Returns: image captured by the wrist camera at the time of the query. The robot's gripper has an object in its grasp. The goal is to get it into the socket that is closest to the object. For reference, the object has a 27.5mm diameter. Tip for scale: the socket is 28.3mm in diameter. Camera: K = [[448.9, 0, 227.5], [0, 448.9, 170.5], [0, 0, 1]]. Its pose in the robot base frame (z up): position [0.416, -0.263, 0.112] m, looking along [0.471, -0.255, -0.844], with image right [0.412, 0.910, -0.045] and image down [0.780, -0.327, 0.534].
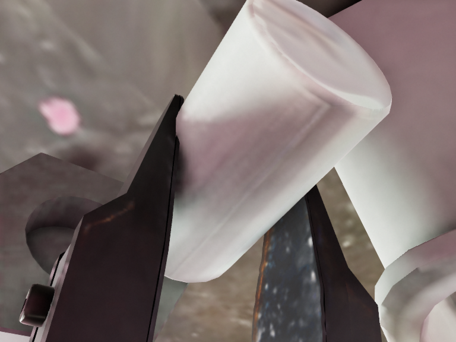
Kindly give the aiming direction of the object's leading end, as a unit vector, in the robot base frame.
[0.56, -0.81, -0.17]
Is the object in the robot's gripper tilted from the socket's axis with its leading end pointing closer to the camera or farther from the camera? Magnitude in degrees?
10 degrees farther
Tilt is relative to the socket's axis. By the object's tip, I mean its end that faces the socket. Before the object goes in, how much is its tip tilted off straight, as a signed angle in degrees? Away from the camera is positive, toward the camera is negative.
+10°
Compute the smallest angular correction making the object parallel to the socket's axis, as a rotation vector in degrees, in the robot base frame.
[-8, -5, -3]
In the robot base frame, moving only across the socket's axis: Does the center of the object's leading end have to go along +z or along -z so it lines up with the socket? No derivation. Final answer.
-z
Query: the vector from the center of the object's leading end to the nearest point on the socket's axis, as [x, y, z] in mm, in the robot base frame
[-13.0, -8.2, -2.8]
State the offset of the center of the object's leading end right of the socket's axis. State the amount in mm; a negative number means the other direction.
15.7
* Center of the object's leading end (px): [179, 228]
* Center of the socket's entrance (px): [87, 240]
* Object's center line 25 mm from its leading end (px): [236, 158]
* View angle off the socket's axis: 45 degrees
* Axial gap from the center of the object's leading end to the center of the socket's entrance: 18.3 mm
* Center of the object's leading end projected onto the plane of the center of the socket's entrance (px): [142, 276]
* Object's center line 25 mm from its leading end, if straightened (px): [243, 148]
